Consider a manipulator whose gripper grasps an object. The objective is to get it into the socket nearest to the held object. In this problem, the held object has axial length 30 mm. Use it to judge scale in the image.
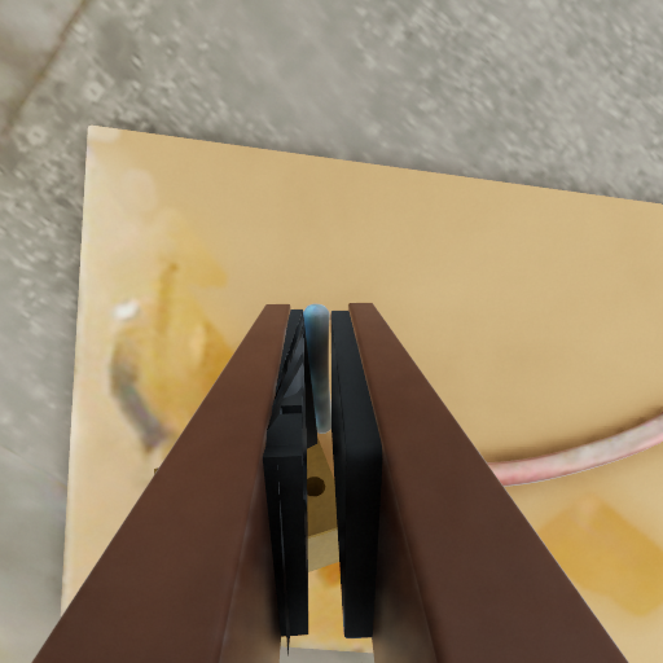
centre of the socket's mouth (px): [314, 486]
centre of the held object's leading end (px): [322, 429]
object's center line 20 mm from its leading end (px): [318, 353]
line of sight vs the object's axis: 44°
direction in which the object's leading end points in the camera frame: [0.02, 0.85, 0.53]
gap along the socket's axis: 25.3 mm
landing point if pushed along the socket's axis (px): [313, 492]
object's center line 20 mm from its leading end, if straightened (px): [332, 359]
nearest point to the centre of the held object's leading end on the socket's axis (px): [322, 422]
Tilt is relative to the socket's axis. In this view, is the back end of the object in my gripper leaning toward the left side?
Yes
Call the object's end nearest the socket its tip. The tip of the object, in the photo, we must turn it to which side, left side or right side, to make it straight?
left
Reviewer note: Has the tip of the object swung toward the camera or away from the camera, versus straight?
The tip has swung 4° toward the camera.
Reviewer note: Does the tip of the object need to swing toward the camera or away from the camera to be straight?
The tip needs to swing 4° away from the camera.
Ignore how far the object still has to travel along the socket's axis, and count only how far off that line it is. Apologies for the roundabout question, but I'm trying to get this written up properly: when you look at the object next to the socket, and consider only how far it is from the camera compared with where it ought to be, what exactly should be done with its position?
Move it farther from the camera
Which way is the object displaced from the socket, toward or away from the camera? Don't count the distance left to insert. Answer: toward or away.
toward
